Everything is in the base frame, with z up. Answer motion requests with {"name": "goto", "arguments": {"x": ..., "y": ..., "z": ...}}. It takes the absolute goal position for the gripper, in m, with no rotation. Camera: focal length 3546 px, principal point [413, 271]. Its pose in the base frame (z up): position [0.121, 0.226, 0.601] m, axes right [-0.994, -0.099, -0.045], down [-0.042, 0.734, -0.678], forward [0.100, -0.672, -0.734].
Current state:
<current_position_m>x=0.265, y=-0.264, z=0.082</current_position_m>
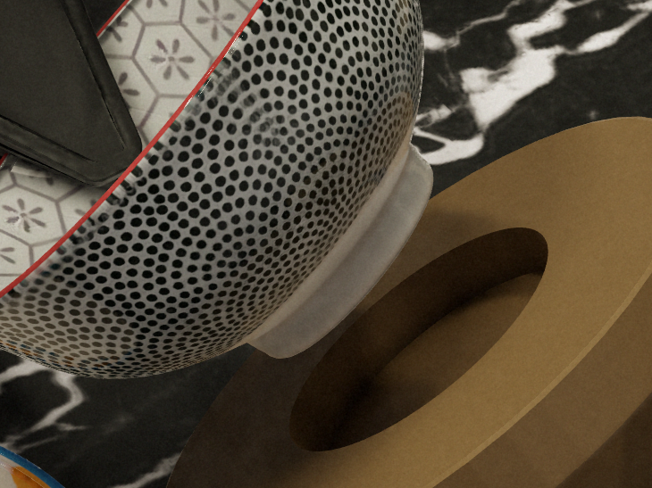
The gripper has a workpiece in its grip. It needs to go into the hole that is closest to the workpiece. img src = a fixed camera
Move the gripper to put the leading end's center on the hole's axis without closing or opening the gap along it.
{"name": "goto", "arguments": {"x": 0.265, "y": -0.264, "z": 0.082}}
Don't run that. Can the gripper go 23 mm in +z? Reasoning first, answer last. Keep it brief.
Now at x=0.265, y=-0.264, z=0.082
Move by x=0.000, y=0.000, z=0.023
x: 0.265 + 0.000 = 0.265
y: -0.264 + 0.000 = -0.264
z: 0.082 + 0.023 = 0.105
Final answer: {"name": "goto", "arguments": {"x": 0.265, "y": -0.264, "z": 0.105}}
